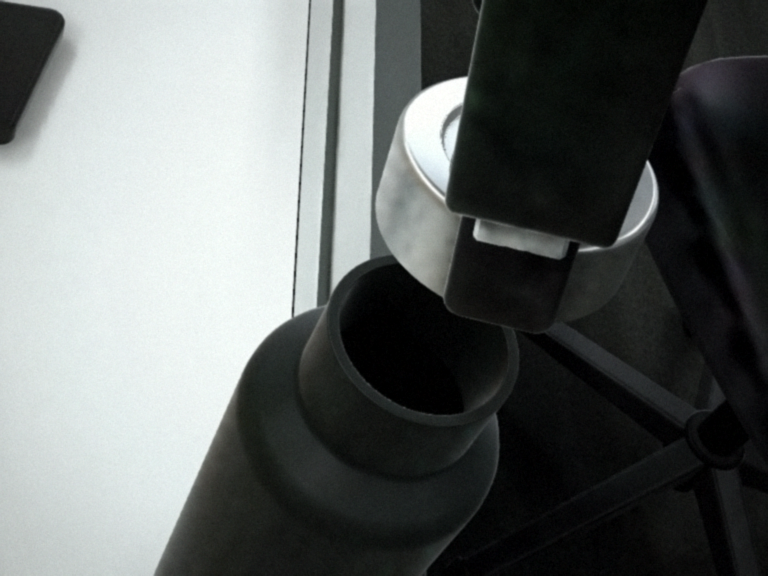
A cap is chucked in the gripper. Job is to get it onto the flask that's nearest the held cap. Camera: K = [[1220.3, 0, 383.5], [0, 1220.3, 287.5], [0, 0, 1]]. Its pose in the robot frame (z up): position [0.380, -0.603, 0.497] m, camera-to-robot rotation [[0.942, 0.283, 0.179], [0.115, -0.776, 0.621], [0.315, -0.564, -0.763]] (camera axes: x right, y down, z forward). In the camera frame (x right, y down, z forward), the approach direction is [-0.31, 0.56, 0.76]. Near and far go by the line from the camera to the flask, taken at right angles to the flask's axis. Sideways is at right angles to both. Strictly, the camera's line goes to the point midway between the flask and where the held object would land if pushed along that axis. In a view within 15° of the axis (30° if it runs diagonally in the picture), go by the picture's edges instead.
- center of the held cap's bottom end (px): (500, 231)
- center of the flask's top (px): (425, 335)
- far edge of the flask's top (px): (466, 271)
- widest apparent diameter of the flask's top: 205 px
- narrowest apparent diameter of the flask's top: 158 px
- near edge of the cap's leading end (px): (451, 304)
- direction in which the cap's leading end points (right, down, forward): [-0.23, 0.70, 0.68]
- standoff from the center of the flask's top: 36.0 mm
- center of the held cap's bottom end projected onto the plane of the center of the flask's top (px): (442, 321)
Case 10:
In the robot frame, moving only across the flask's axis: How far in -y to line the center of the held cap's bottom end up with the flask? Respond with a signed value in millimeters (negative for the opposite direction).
+5.7
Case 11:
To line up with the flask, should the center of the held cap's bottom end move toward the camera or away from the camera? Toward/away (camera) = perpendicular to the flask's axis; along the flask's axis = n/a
toward
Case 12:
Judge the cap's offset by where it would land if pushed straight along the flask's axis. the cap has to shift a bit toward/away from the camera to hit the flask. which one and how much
toward, 6.7 mm
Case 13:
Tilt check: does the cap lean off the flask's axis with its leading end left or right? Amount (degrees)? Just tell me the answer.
right, 9 degrees
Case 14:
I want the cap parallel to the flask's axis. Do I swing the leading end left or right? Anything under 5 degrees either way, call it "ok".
left
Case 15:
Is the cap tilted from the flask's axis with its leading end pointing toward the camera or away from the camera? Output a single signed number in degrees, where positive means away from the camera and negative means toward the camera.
-6
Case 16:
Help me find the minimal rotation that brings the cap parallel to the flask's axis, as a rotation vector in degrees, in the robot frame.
[9, 6, 0]
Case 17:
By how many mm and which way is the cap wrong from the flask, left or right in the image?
1.6 mm right
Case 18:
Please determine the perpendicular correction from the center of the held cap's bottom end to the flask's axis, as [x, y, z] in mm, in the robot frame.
[-3.9, -5.7, 0.0]
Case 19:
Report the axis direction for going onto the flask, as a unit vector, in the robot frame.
[0.00, 0.00, -1.00]
